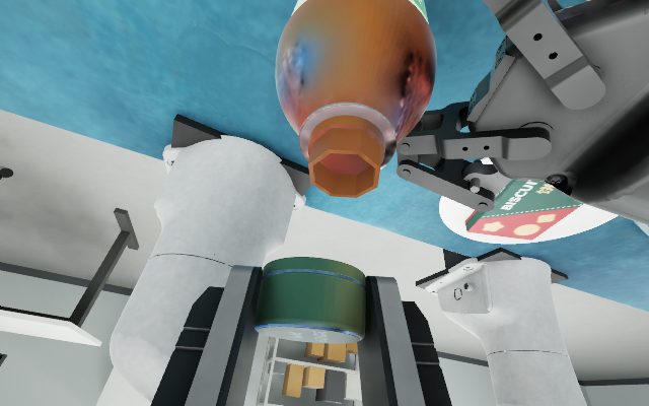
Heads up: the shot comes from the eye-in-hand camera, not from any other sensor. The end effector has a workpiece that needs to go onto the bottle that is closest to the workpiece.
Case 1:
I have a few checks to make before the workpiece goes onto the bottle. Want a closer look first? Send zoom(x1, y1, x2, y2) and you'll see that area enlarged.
zoom(180, 60, 460, 340)
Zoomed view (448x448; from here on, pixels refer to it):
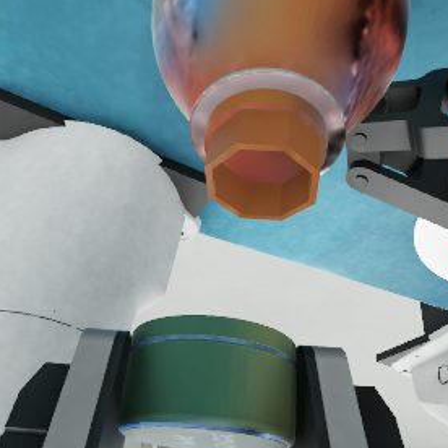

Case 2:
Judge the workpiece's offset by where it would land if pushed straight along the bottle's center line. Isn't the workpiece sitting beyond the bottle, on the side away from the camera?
Yes

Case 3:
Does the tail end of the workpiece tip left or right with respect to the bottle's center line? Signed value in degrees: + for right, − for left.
+2

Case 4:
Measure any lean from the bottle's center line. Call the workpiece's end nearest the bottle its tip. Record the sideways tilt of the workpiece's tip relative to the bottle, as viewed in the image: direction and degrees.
Left, 2°

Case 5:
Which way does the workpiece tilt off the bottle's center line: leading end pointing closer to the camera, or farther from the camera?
Closer

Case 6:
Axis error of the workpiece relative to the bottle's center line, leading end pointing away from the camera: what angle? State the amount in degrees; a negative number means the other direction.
-4
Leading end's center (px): [214, 344]
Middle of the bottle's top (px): [261, 185]
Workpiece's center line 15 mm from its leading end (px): [205, 437]
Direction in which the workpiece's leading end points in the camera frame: [0.08, -0.85, 0.52]
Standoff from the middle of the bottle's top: 0.0293 m
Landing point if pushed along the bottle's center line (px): [231, 213]
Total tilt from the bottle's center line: 5°
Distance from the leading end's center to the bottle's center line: 0.0111 m
